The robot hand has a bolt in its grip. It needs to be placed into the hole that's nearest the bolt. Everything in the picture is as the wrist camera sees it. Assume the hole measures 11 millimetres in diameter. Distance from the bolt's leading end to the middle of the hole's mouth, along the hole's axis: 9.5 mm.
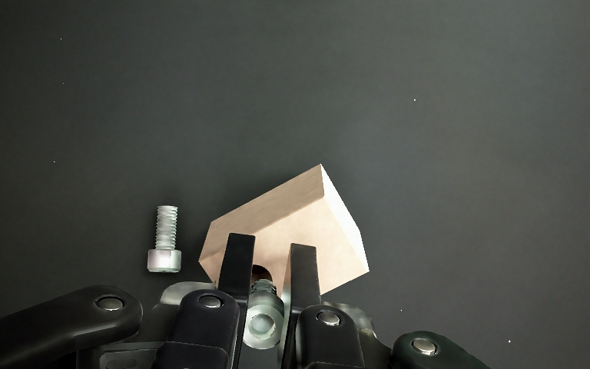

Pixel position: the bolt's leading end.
[263, 292]
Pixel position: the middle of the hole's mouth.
[253, 281]
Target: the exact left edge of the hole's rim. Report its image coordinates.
[235, 279]
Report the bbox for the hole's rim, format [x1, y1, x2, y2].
[235, 264, 272, 297]
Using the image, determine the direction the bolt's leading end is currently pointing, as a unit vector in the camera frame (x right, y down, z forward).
[-0.04, -0.16, 0.99]
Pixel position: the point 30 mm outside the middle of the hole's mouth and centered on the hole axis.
[246, 339]
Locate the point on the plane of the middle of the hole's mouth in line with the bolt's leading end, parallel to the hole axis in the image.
[264, 276]
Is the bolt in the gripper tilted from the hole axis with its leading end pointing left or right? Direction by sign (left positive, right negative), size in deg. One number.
1
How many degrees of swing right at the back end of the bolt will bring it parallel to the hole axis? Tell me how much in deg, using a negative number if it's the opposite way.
-1
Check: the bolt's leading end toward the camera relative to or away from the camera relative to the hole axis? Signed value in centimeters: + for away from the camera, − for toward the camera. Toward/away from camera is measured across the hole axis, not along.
-0.2
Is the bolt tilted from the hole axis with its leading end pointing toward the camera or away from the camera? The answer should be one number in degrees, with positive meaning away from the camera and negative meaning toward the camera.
11
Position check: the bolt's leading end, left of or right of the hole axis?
right
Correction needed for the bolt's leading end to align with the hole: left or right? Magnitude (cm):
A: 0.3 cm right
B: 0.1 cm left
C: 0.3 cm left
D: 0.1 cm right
C
